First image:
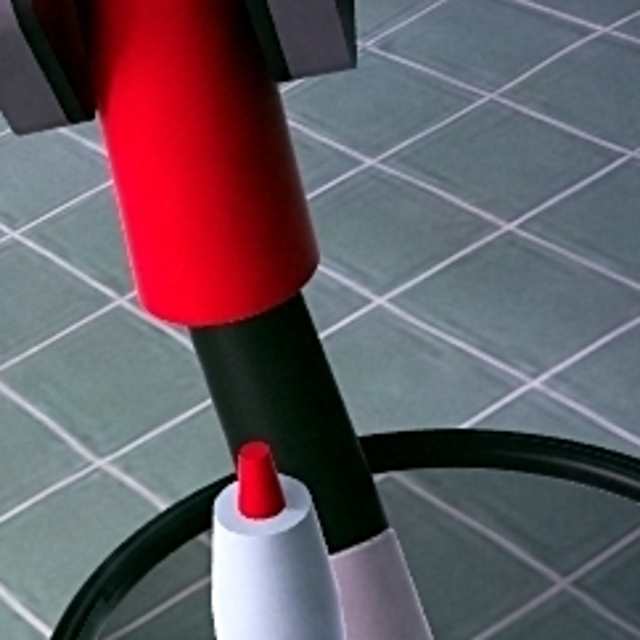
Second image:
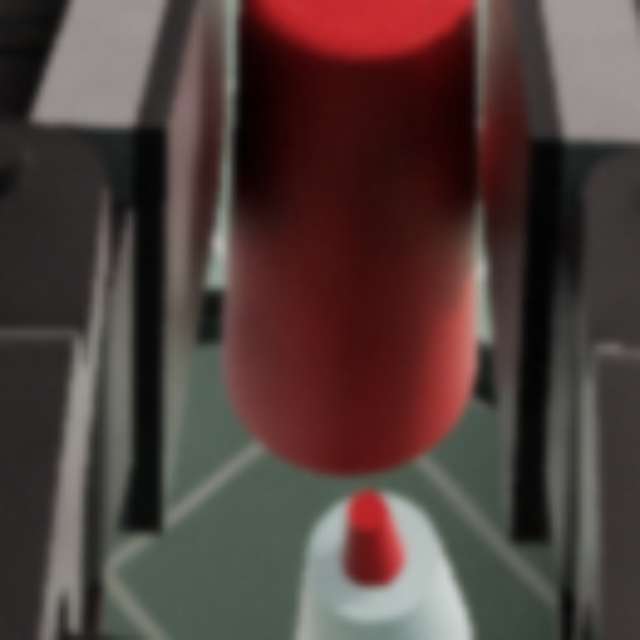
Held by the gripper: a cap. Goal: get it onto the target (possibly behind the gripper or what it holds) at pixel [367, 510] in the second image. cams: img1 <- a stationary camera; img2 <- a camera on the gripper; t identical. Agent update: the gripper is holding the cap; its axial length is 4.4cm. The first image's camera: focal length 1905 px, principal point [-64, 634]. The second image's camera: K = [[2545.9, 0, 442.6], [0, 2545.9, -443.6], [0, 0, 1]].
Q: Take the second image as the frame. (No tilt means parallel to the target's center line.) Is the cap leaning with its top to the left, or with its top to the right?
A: Top to the right

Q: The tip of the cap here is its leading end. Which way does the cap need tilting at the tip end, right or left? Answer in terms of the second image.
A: Right

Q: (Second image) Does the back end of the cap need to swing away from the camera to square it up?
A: Yes
